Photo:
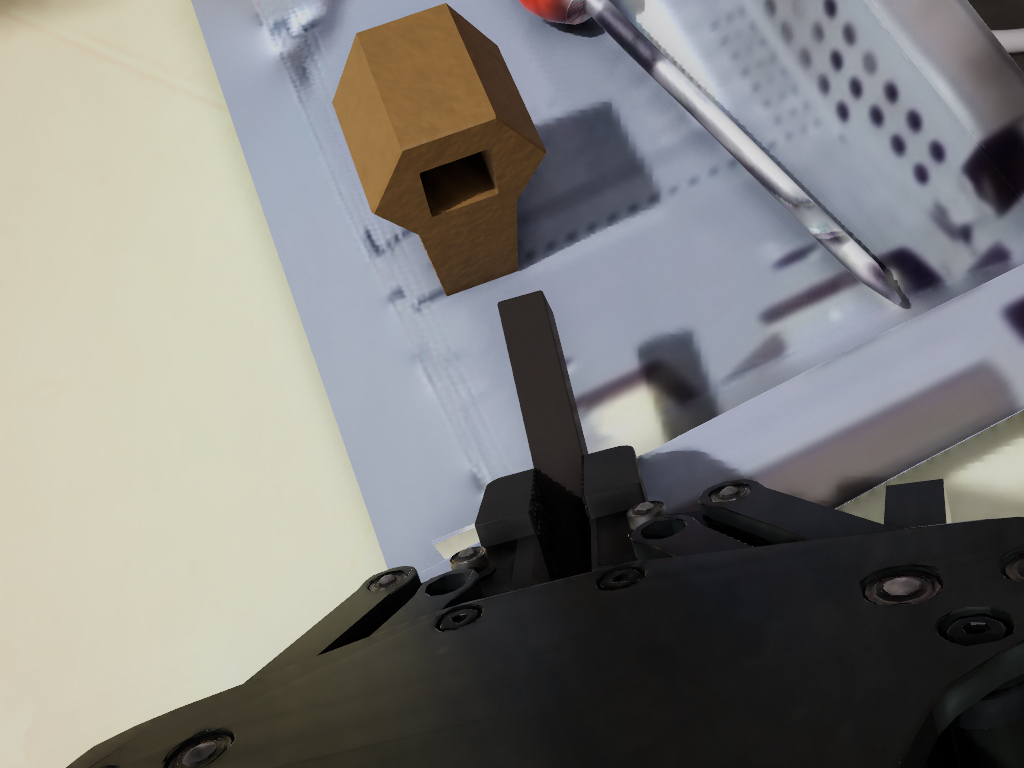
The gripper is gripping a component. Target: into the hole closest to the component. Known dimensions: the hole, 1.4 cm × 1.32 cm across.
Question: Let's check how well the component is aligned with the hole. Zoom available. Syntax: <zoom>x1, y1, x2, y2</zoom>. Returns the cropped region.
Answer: <zoom>220, 0, 680, 460</zoom>
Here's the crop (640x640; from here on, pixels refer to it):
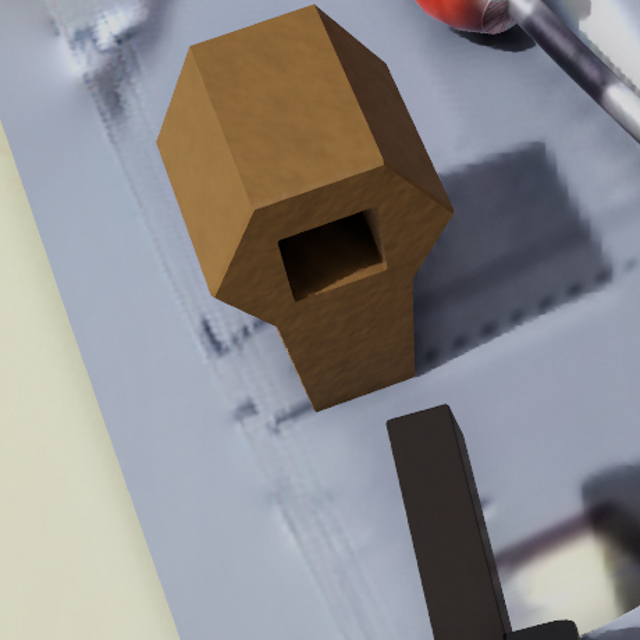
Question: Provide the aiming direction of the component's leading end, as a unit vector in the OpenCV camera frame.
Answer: [-0.19, -0.90, 0.39]
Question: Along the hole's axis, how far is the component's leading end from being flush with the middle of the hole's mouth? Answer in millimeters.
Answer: 28.7 mm
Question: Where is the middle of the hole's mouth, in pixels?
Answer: [334, 255]
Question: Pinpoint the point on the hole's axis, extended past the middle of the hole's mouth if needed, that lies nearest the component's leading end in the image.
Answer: [410, 441]
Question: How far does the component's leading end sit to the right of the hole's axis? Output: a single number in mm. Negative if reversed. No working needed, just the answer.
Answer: 2.3
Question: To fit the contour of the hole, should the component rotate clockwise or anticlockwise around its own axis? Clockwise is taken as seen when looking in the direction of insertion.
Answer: Clockwise
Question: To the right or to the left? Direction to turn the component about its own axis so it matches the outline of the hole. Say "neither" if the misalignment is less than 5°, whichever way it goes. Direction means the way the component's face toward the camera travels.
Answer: Right
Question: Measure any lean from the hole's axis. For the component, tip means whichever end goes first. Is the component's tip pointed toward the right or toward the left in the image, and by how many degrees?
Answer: Toward the right, 9°
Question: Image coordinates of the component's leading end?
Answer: [424, 426]
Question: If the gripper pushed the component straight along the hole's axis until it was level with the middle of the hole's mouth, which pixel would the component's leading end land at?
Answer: [346, 239]
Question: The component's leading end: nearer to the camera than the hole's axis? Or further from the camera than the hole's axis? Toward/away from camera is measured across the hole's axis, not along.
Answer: Nearer
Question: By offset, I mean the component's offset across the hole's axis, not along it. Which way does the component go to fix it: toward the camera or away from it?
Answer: Away from the camera, 2.2 mm.
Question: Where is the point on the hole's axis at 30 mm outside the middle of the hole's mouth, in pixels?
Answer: [414, 450]
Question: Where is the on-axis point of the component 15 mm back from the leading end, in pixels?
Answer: [449, 540]
